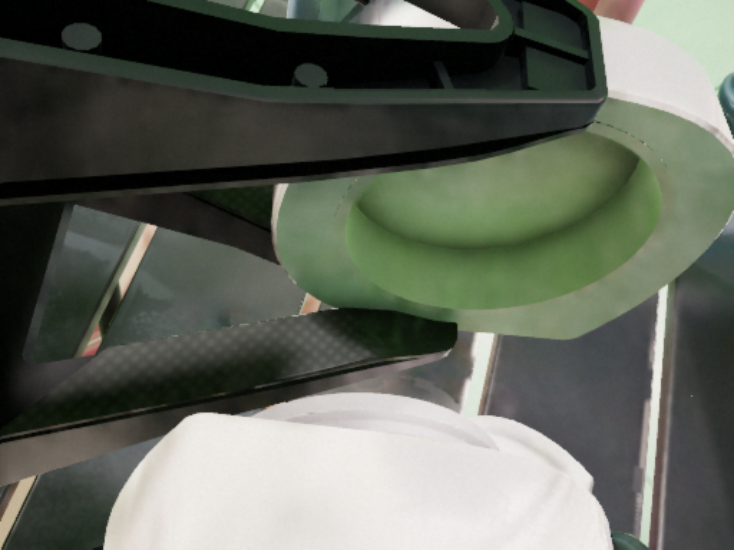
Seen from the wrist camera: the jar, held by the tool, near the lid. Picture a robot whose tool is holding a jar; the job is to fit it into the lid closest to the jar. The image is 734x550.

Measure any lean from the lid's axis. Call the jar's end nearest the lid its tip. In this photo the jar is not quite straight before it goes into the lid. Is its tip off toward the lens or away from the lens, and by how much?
Away from the lens, 11°
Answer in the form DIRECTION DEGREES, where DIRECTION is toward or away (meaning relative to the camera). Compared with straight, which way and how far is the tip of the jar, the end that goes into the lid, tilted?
away 11
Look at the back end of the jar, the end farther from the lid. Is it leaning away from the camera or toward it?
Toward it
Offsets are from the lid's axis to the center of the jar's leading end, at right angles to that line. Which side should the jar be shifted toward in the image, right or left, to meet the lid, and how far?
Right, 20.0 mm
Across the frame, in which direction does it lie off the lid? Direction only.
left
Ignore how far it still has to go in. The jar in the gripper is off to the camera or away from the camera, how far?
Away from the camera, 12.9 mm.
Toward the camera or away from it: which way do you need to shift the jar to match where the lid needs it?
Toward
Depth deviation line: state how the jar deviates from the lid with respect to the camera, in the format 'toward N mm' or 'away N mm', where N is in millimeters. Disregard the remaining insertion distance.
away 12.9 mm
